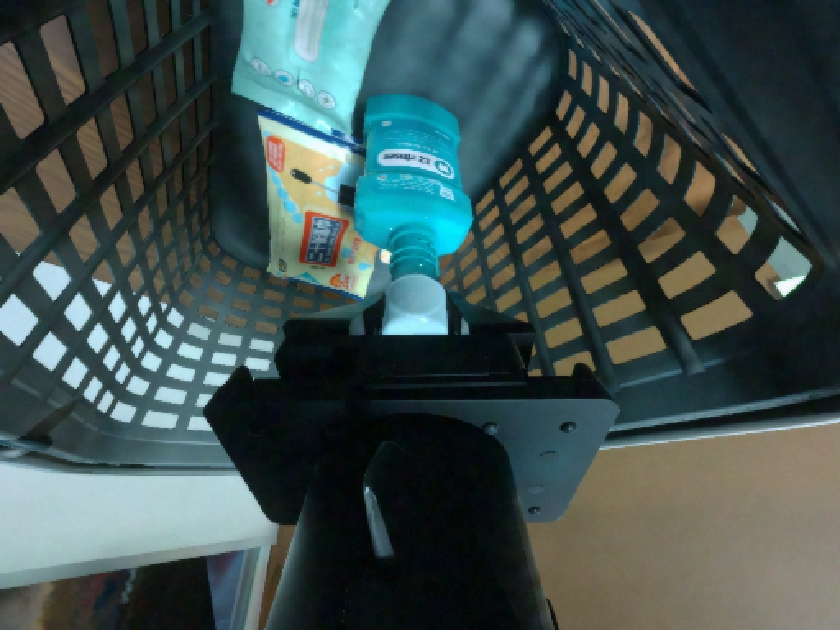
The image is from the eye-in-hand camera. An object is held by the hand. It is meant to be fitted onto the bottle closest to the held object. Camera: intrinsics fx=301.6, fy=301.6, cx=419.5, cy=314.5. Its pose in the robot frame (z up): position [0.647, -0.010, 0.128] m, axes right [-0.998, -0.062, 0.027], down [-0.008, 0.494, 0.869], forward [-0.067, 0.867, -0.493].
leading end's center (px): x=415, y=293
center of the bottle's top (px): x=414, y=280
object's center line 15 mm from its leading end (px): x=414, y=313
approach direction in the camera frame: [-0.03, -0.87, 0.49]
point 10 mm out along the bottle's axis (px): x=414, y=295
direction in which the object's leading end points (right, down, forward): [-0.01, -0.75, 0.66]
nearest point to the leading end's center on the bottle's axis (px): x=414, y=291
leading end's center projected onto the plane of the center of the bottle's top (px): x=414, y=282
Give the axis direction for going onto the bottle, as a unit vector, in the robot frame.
[0.00, 0.00, -1.00]
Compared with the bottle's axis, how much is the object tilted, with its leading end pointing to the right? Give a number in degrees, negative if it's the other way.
1
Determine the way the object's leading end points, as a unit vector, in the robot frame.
[-0.03, 0.20, -0.98]
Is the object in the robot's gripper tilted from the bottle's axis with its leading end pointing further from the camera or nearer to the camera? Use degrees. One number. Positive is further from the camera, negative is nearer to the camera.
12
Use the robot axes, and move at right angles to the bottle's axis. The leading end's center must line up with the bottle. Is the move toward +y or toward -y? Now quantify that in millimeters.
-y, 2.5 mm
